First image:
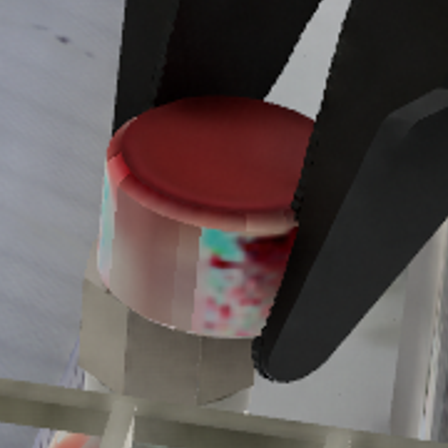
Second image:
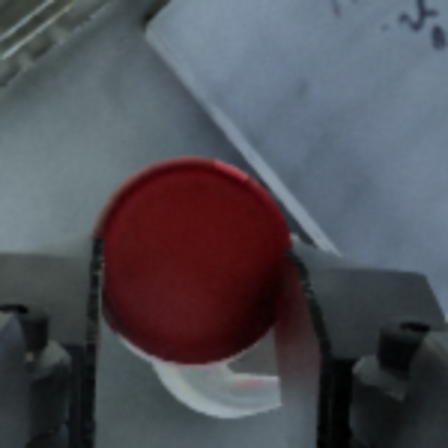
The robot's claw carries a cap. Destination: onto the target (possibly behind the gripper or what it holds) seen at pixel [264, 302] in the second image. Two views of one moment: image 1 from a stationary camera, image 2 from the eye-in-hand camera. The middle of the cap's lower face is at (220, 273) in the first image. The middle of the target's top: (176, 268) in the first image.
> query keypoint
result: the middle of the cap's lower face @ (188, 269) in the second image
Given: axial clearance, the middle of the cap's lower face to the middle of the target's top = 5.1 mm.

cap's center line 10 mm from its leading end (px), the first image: (230, 181)
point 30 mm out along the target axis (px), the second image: (294, 279)
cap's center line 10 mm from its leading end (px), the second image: (190, 261)
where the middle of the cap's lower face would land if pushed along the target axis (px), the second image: (185, 273)
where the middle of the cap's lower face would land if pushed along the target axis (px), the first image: (216, 321)
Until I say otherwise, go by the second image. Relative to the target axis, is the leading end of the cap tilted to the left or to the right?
right
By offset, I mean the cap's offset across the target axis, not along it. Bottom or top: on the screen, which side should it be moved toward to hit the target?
bottom
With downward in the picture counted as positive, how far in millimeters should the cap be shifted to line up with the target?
+3.3 mm
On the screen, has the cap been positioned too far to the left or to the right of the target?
It has been positioned too far to the left.
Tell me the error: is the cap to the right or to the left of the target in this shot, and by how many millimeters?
To the left, 9.4 millimeters
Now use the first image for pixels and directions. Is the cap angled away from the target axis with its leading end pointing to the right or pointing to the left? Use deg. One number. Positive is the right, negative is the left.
-1
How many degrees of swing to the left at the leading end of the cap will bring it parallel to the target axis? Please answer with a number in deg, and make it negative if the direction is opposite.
-1
